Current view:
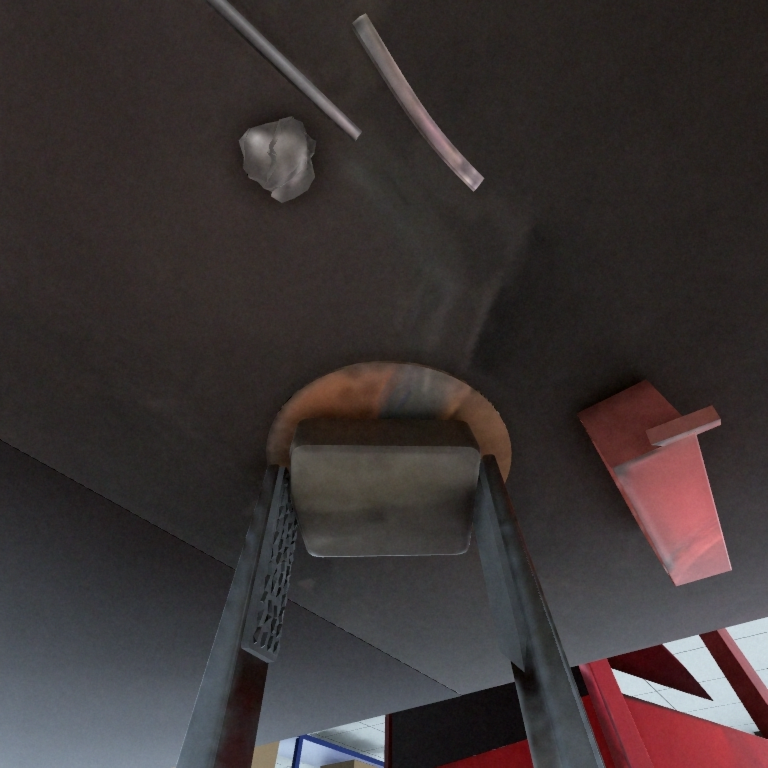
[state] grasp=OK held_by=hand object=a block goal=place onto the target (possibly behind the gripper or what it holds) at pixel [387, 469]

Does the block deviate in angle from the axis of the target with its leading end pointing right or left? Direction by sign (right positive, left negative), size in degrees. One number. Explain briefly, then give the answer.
Leading end at (383, 479)
10 mm back along its center line: (383, 501)
If it were straight, that would be at (382, 501)
The difference has a component of 0.8 px right
At about 2.91 px/mm, that's 0.8 / 2.91 = 0.3 mm
Its rear end leans asin(0.3 / 10) = 2° that way, so its leading end points left
Final answer: -2
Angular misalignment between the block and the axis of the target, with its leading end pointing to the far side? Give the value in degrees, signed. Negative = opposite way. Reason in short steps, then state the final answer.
Leading end at (383, 479)
10 mm back along its center line: (383, 501)
If it were straight, that would be at (382, 501)
The difference has a component of 0.4 px to the far side
At about 1.93 px/mm, that's 0.4 / 1.93 = 0.2 mm
Its rear end leans asin(0.2 / 10) = 1° that way, so its leading end points to the near side
Final answer: -1
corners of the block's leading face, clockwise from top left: (283, 418), (479, 415), (460, 526), (308, 528)
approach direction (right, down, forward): [0.02, -0.53, 0.85]
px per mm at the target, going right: 2.6
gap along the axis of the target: 4.5 mm
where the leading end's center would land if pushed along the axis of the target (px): (383, 470)
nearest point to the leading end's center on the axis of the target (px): (387, 478)
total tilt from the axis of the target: 2°
